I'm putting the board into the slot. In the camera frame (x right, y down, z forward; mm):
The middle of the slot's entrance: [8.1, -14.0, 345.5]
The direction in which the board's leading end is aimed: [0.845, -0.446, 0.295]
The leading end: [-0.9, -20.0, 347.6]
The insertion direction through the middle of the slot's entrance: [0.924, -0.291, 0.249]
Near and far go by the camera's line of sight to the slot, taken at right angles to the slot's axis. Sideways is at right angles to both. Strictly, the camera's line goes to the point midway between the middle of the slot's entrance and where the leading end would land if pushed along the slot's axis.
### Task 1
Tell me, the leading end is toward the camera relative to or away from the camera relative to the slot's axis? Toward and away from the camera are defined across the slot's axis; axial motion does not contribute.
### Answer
away

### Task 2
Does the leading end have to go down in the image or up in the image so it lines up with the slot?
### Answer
down

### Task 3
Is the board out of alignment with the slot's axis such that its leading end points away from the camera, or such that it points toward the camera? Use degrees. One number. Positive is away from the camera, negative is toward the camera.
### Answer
3

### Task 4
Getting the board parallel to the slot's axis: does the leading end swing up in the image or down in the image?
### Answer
down
